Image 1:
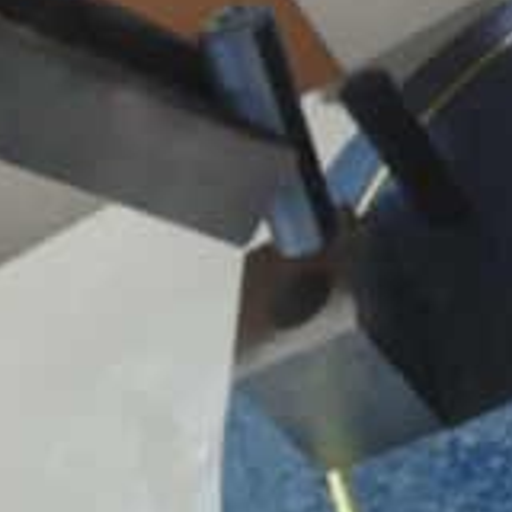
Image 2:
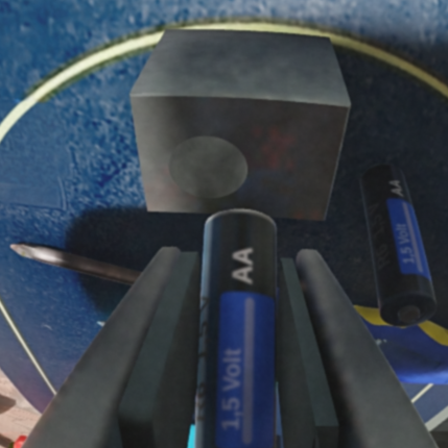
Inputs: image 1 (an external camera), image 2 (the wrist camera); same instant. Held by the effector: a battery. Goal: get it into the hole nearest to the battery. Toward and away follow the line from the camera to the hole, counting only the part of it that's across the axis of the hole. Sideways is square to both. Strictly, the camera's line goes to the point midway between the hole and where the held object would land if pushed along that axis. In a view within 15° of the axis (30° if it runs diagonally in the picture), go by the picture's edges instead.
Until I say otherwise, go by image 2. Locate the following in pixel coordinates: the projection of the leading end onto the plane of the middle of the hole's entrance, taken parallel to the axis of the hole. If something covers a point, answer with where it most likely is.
[242, 197]

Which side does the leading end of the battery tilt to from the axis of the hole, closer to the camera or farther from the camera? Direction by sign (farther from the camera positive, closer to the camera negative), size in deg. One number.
-17

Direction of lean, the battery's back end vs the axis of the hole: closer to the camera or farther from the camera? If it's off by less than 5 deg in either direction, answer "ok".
farther

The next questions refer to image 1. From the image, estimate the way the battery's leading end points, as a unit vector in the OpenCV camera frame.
[0.29, 0.83, 0.47]

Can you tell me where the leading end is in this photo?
[307, 236]

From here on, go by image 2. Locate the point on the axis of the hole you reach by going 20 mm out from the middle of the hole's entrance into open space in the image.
[195, 240]

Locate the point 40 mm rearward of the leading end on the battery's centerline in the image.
[235, 432]

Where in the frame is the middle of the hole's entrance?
[207, 168]

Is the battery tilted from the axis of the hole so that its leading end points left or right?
left

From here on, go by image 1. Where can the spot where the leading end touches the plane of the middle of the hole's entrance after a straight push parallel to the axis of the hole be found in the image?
[328, 261]

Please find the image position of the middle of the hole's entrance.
[299, 298]

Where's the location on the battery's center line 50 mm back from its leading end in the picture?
[229, 11]

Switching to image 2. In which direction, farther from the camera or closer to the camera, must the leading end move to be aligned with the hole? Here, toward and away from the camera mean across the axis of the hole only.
closer

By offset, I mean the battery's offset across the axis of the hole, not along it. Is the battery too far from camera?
Yes

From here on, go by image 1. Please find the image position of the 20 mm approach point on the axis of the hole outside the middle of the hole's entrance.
[243, 235]

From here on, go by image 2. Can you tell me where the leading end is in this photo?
[240, 224]

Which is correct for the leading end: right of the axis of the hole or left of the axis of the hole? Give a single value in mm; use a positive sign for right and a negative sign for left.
+8

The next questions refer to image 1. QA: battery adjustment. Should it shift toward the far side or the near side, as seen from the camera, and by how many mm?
Near side, 3 mm
